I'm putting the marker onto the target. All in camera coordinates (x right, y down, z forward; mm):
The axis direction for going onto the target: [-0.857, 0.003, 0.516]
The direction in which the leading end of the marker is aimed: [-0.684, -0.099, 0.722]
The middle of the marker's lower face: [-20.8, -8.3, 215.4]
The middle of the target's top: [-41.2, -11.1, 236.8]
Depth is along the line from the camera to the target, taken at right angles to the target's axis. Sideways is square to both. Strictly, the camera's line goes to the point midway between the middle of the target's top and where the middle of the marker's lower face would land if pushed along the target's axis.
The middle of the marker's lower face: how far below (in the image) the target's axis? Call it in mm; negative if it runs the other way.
2.5
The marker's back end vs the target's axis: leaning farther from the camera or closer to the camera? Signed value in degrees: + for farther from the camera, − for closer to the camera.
-16
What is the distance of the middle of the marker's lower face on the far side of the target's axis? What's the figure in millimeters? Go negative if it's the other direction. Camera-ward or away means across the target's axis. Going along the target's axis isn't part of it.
-8.0
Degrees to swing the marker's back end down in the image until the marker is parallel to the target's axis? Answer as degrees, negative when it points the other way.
-5
